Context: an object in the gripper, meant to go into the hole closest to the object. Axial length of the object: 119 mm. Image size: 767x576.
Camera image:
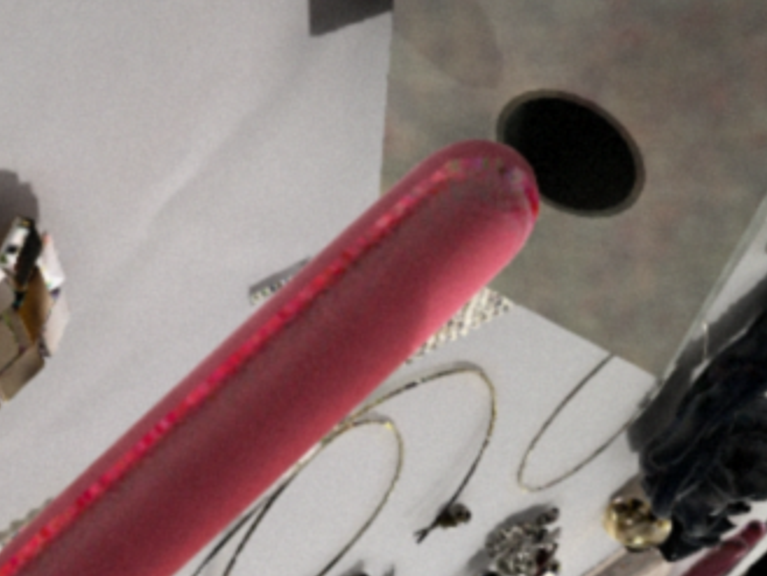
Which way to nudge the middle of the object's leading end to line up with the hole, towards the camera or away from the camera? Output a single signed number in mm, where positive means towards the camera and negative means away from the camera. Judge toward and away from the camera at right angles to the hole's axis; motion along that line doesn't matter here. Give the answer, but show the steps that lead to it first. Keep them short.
Leading end at (519,160), hole at (567,156)
Gap along the axis ≈ 3.8 mm
Pushed straight in, it lands at (540,132)
Its miss has a component of 6.0 px towards the camera
Scale that way ≈ 7.13 px/mm
Offset = 6.0 / 7.13 = 0.8 mm
Final answer: -0.8
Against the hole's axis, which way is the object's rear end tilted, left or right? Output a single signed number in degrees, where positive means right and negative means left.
-10
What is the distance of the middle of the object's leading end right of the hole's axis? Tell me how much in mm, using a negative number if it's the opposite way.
-3.1
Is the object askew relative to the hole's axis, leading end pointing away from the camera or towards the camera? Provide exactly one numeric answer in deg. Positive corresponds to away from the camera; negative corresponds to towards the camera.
-15
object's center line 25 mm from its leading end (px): (313,349)
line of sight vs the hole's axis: 52 deg
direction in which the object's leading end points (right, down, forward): [0.74, -0.67, 0.02]
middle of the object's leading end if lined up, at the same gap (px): (546,184)
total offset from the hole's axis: 3.2 mm
